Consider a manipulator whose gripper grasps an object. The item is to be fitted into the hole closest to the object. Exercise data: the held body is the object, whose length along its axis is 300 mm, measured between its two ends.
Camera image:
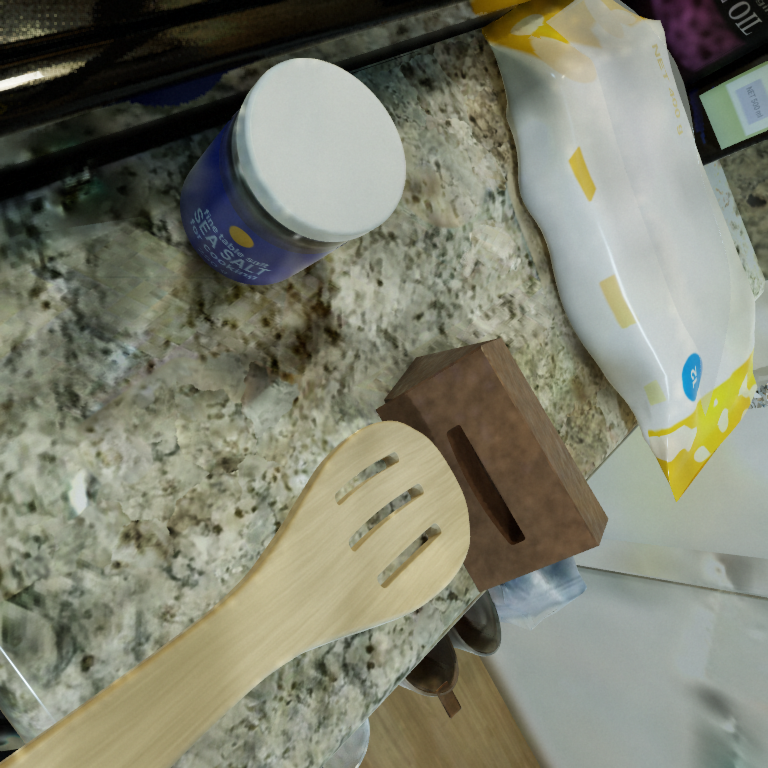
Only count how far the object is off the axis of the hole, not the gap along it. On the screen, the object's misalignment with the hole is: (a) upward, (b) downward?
(a) upward

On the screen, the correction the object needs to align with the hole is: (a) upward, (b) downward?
(b) downward

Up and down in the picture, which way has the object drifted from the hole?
Up

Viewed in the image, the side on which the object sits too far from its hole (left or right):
Left

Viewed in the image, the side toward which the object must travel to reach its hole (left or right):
Right

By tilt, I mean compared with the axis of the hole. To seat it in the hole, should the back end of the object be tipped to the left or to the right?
right

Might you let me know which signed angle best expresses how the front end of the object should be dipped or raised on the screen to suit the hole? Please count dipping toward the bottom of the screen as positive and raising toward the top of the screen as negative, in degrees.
+3°
